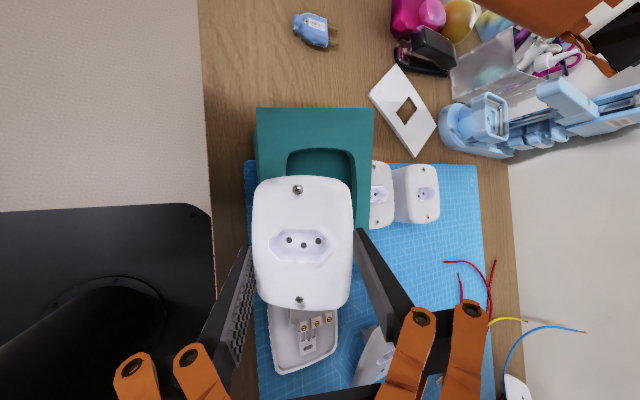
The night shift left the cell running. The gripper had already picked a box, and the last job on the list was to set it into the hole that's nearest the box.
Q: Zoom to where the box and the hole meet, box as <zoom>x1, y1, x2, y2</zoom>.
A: <zoom>200, 50, 460, 310</zoom>
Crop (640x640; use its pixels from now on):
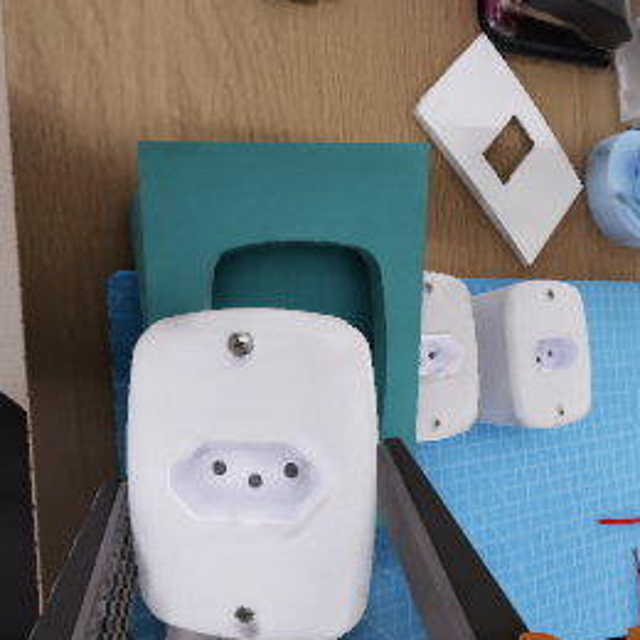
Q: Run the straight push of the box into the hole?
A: Not yet. Tilt the box's back end 12° right and 10° to the far side, pivoting on its leading end. Shift the box 8 mm right and 22 mm to the near side. Then guide it straight in.
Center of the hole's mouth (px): (296, 363)
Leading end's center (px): (283, 441)
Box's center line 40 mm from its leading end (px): (250, 473)
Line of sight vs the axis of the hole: 12°
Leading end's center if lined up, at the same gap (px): (298, 372)
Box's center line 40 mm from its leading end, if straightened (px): (288, 496)
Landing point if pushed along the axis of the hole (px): (282, 427)
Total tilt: 16°
